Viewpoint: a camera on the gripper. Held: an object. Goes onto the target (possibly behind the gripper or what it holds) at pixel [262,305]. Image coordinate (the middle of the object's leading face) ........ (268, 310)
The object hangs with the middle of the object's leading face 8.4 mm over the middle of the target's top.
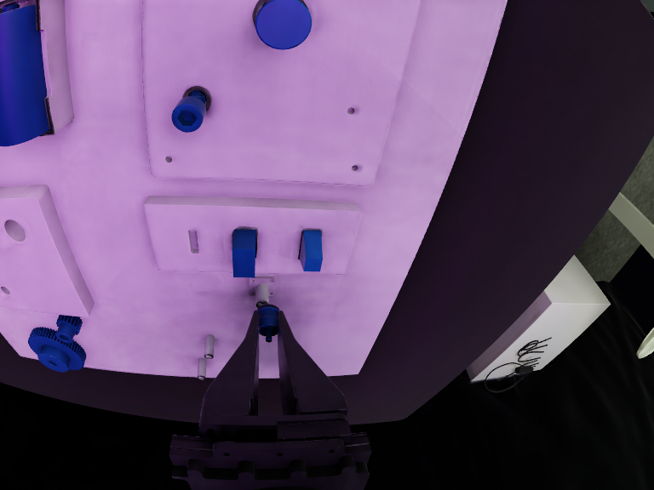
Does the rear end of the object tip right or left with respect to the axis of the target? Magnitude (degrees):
Left, 1 degree
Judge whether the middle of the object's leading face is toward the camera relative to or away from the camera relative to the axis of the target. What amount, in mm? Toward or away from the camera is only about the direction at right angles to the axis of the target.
Toward, 5.1 mm
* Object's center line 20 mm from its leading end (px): (268, 338)
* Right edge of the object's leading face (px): (279, 310)
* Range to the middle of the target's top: 21.6 cm
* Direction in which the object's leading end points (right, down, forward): [-0.13, -0.66, 0.74]
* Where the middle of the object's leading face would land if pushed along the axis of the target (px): (267, 300)
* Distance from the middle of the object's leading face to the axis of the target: 6.2 mm
